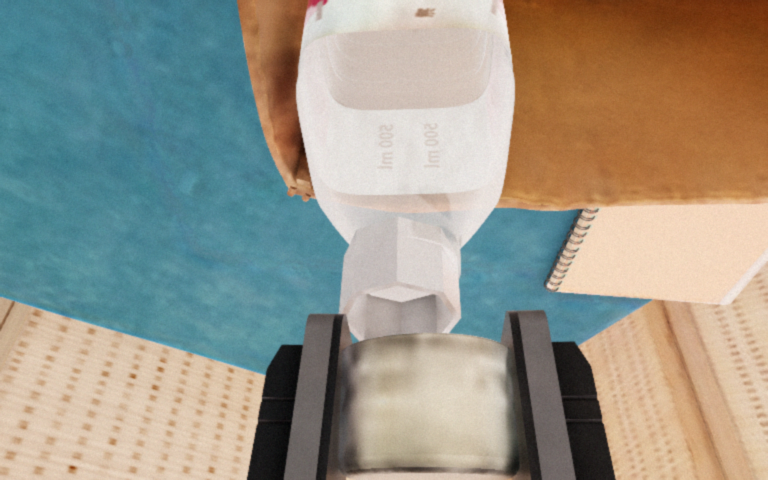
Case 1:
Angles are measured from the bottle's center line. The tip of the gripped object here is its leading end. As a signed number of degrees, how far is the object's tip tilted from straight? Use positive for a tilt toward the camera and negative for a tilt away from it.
+16°
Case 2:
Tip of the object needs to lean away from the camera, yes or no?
Yes
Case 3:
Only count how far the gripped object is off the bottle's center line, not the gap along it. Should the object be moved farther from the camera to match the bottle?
Yes
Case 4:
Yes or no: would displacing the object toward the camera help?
No
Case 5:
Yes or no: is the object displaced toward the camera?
Yes
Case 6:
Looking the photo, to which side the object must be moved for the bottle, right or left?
Left
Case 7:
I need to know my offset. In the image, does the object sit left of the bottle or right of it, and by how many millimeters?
Right of it, 5.1 mm
